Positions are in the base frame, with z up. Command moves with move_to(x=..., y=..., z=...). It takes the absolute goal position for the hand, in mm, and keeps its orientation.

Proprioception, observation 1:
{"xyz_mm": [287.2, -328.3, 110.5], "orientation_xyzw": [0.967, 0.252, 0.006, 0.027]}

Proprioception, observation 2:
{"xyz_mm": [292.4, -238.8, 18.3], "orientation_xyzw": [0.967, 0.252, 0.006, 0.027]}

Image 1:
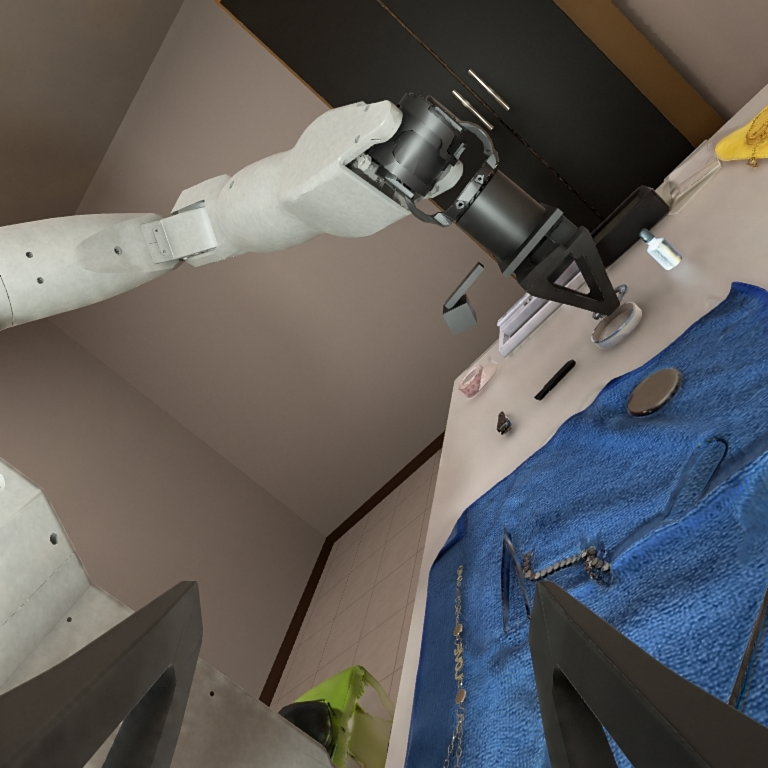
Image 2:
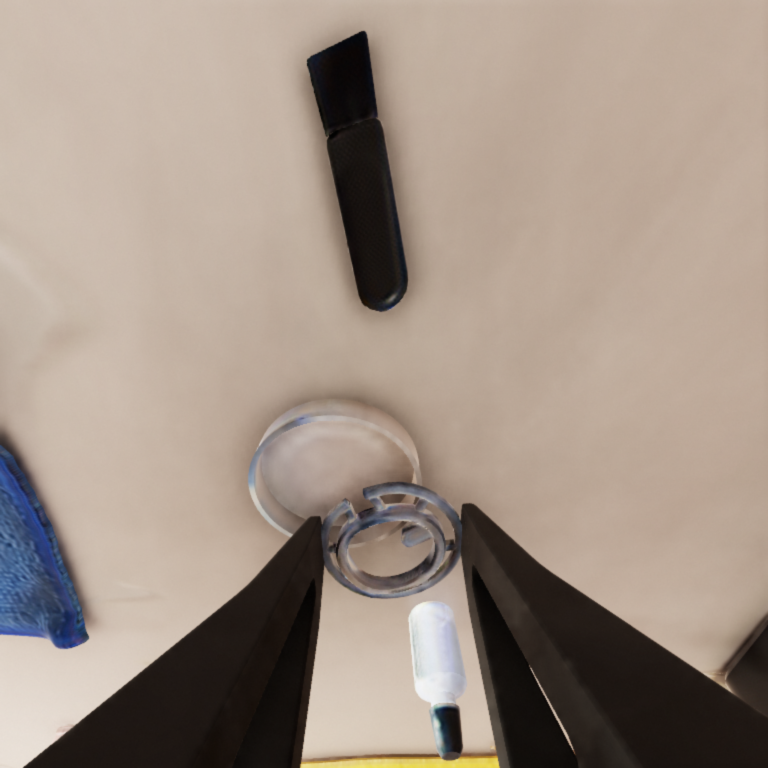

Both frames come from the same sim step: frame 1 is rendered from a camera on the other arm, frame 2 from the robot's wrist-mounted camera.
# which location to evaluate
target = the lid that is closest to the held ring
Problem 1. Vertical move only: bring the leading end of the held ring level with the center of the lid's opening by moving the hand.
move_to(x=292.4, y=-238.8, z=9.7)
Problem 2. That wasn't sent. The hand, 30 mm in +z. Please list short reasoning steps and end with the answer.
Now at [292.4, -238.8, 18.3]
Move by [0.0, 0.0, 30.0]
x: 292.4 + 0.0 = 292.4
y: -238.8 + 0.0 = -238.8
z: 18.3 + 30.0 = 48.3
Final answer: move_to(x=292.4, y=-238.8, z=48.3)
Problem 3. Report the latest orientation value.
[0.967, 0.252, 0.006, 0.027]
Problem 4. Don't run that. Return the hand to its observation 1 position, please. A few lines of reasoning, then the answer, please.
Now at [292.4, -238.8, 18.3]
Move by [-5.2, -89.5, 92.2]
x: 292.4 - 5.2 = 287.2
y: -238.8 - 89.5 = -328.3
z: 18.3 + 92.2 = 110.5
Final answer: move_to(x=287.2, y=-328.3, z=110.5)
